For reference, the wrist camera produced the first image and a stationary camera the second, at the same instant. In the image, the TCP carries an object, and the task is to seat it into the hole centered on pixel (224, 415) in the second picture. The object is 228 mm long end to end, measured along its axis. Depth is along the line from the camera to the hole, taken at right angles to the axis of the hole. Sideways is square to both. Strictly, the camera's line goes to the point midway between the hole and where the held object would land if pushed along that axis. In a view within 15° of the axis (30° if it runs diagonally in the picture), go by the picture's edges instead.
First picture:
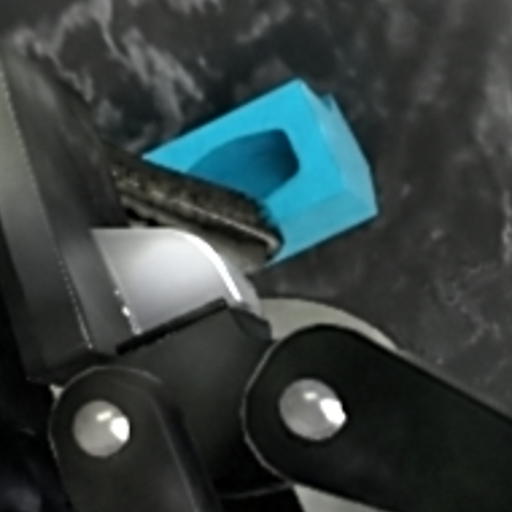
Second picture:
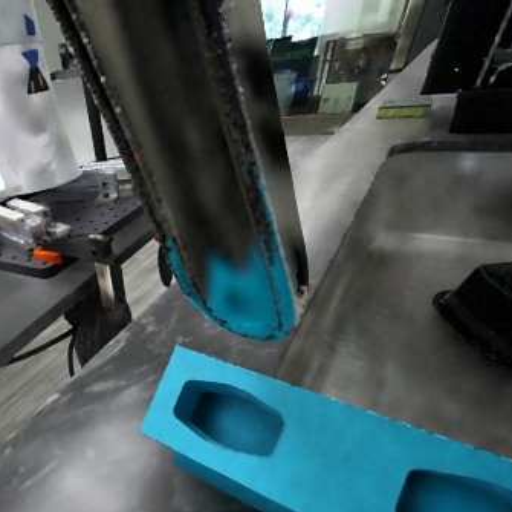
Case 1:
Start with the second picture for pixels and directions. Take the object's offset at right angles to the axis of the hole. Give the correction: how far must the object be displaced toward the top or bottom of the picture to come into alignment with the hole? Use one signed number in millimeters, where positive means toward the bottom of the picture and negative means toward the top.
+18 mm
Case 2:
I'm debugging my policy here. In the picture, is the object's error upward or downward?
Upward
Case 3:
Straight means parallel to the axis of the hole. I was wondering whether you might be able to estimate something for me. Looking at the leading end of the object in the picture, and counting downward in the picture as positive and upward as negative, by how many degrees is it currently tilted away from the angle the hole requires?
-3°
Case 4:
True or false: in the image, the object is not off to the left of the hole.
True
